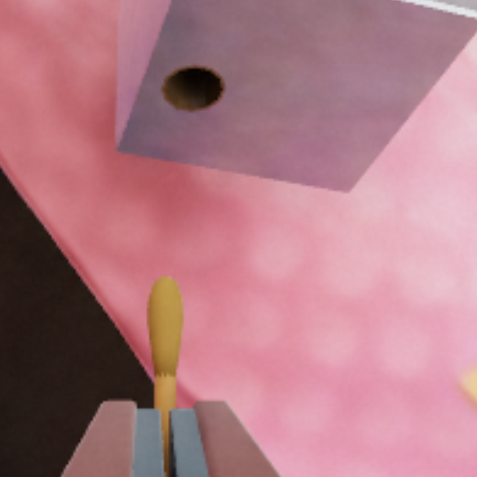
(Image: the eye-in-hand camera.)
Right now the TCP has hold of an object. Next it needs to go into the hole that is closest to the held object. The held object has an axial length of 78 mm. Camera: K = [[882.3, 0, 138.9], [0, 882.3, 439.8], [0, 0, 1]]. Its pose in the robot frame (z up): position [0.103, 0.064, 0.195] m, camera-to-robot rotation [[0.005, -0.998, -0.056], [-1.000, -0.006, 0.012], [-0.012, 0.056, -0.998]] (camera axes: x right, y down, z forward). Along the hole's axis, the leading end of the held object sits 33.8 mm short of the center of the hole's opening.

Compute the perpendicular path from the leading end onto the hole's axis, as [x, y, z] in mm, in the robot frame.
[-1.1, -4.2, -2.5]
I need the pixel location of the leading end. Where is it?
[165, 277]
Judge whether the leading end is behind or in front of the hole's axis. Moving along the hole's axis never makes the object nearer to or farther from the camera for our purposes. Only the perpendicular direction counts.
in front
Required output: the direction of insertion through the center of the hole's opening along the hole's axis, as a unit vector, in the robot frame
[0.92, 0.00, -0.40]
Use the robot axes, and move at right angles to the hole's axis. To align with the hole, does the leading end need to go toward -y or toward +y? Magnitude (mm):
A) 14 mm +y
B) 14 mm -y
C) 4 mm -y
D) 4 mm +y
C
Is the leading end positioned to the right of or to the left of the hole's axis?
left
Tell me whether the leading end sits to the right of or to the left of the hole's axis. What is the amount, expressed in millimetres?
left, 4 mm
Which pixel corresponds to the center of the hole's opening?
[193, 89]
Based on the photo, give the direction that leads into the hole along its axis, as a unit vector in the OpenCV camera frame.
[0.01, -0.94, 0.35]
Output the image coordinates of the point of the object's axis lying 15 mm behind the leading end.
[165, 389]
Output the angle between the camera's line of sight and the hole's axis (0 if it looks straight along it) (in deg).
48°
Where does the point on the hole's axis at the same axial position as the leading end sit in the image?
[196, 288]
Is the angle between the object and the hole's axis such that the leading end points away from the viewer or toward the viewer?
toward
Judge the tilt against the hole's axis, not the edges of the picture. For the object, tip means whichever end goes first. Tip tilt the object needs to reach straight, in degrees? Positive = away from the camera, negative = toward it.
+14°
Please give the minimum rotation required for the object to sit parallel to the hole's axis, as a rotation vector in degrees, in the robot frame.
[0, 14, 0]
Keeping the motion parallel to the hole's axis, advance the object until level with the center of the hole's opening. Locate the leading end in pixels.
[165, 75]
